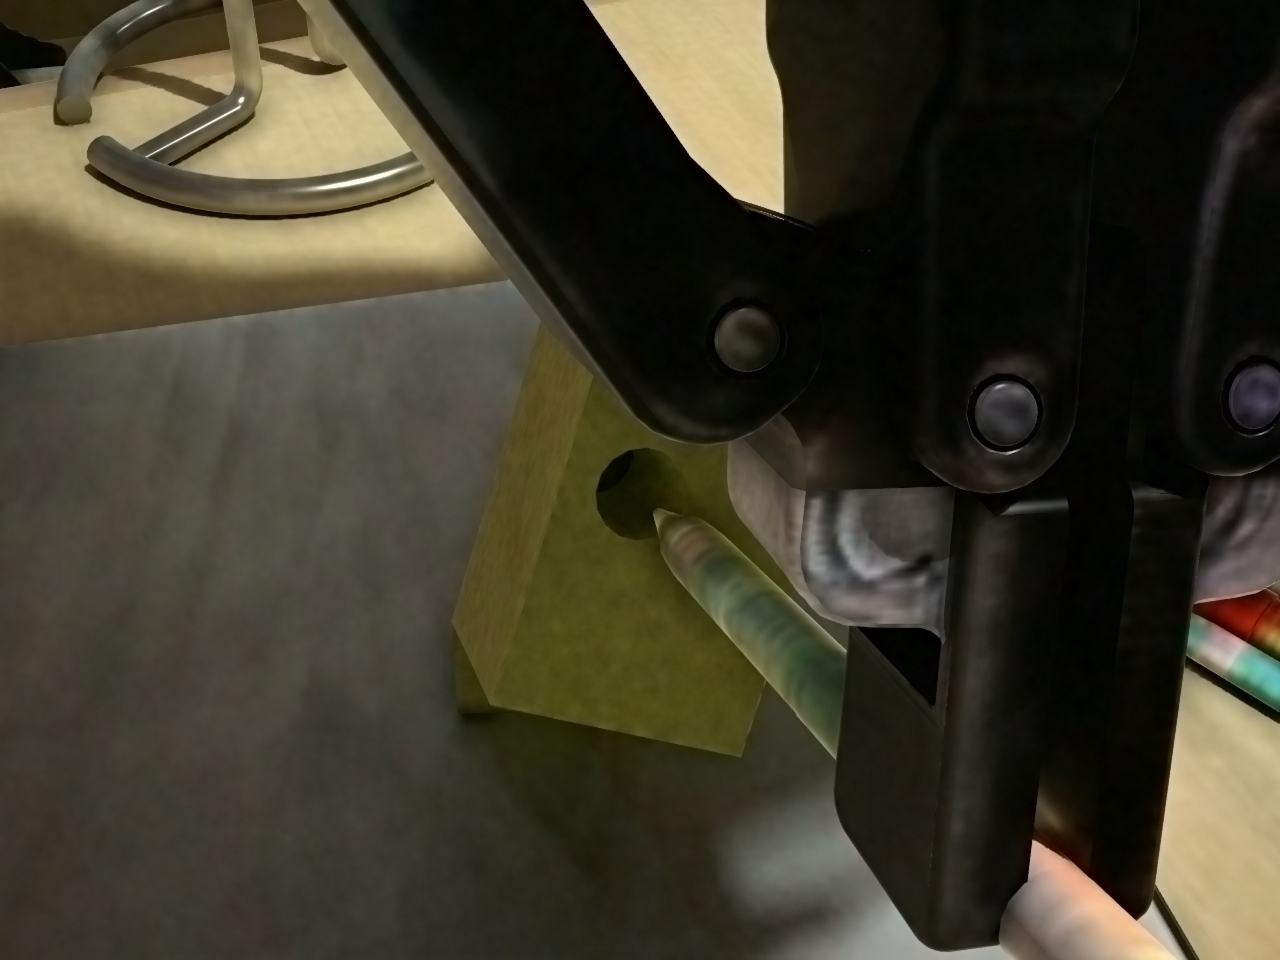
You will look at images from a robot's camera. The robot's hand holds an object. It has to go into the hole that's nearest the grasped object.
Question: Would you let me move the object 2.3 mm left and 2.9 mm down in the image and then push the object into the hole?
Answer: Not yet. That move goes the wrong way. Swing the object's rear end 2.8 degrees up in the image, pivoting on its leading end. Move the object 2.3 mm left and 2.9 mm up in the image. Then push it straight in.

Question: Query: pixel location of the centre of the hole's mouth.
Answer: (641, 494)

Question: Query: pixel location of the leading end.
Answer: (657, 512)

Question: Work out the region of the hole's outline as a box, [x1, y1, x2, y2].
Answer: [595, 447, 687, 540]

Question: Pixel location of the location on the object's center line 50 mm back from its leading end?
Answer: (776, 635)

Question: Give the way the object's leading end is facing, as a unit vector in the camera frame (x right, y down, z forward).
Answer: [-0.26, -0.26, 0.93]

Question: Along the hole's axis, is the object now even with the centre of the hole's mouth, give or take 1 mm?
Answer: Yes

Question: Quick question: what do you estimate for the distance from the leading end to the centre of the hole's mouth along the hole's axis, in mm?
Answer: 0.1 mm

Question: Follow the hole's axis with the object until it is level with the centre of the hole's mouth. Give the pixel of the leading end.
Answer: (657, 512)
